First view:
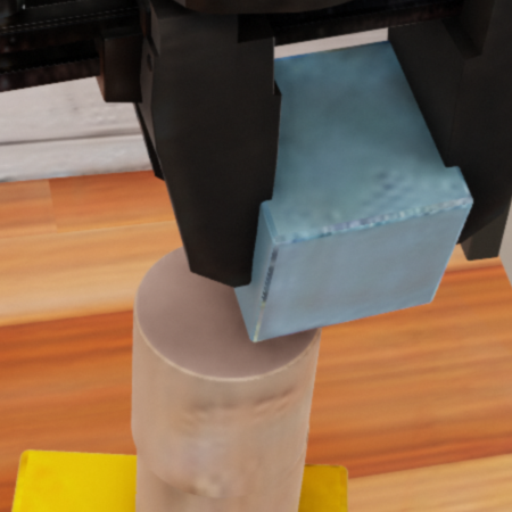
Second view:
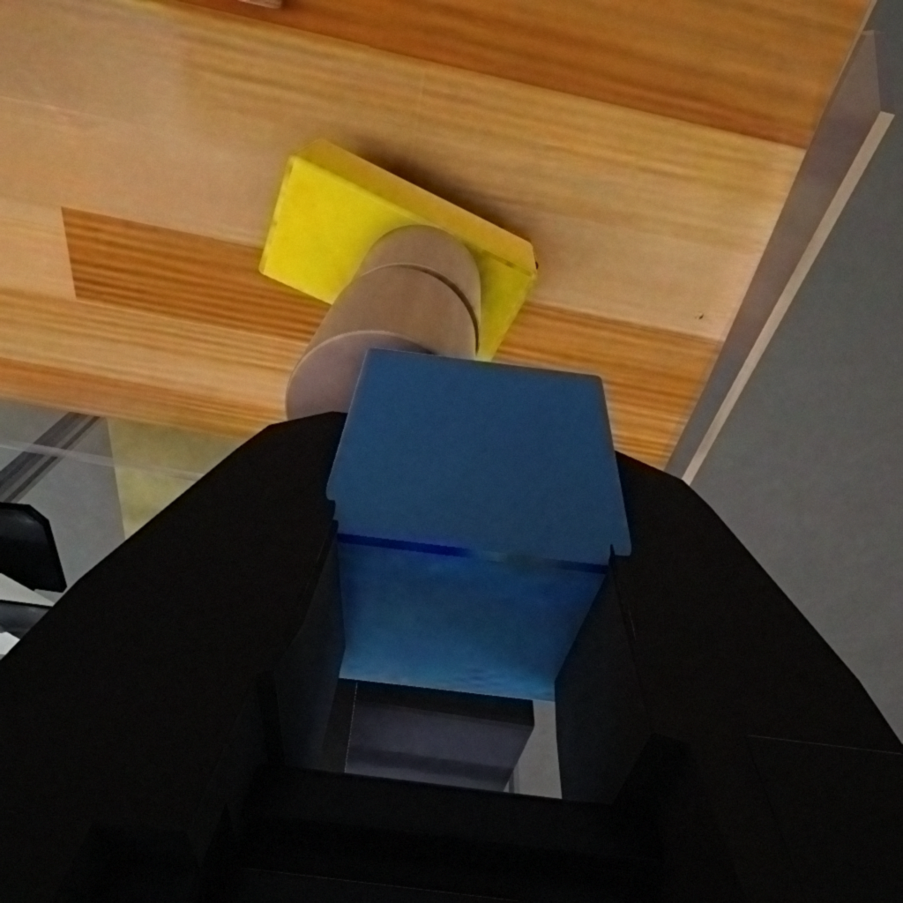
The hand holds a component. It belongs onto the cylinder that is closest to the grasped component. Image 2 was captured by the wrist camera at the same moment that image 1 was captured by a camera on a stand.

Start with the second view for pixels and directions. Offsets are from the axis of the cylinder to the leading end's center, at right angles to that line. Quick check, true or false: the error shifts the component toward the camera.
True
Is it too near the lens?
Yes
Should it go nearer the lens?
No
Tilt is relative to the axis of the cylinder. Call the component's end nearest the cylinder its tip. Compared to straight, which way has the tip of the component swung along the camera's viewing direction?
Toward the camera
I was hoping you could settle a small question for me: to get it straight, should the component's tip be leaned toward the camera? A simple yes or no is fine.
No
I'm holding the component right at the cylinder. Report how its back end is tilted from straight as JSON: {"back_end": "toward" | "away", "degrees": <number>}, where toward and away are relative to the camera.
{"back_end": "away", "degrees": 11}
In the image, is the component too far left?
No
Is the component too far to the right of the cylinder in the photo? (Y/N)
Y
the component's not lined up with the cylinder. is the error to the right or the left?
to the right
